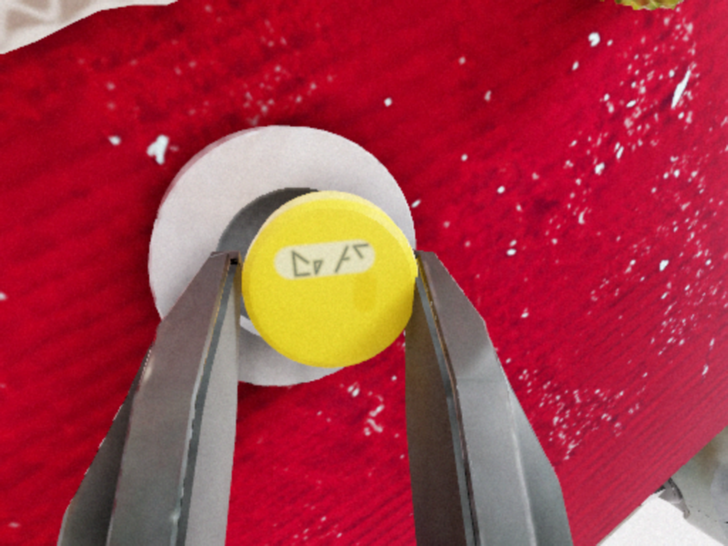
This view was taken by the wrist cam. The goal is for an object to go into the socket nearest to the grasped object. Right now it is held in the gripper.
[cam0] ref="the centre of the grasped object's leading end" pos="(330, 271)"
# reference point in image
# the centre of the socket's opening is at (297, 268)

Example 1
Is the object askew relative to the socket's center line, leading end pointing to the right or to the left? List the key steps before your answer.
Leading end at (330, 271)
10 mm back along its center line: (331, 286)
If it were straight, that would be at (347, 288)
The difference has a component of 15.0 px to the left
At about 5.44 px/mm, that's 15.0 / 5.44 = 2.8 mm
Its back end leans asin(2.8 / 10) = 16° that way, so its leading end points to the right
=> Right

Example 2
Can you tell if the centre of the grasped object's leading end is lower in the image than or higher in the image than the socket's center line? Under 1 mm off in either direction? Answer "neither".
neither

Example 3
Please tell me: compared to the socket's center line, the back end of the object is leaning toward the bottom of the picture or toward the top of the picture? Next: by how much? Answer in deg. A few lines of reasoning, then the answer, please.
Leading end at (330, 271)
10 mm back along its center line: (331, 286)
If it were straight, that would be at (347, 288)
The difference has a component of 3.4 px toward the top of the picture
At about 5.33 px/mm, that's 3.4 / 5.33 = 0.6 mm
Its back end leans asin(0.6 / 10) = 3° that way, so its leading end points toward the bottom of the picture
=> 3 degrees up
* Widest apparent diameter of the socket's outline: 161 px
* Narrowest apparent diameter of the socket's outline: 149 px
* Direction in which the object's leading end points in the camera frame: [-0.10, -0.26, 0.96]
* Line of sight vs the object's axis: 15 degrees
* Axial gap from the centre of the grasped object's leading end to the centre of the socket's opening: 4.7 mm
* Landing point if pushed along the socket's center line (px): (323, 264)
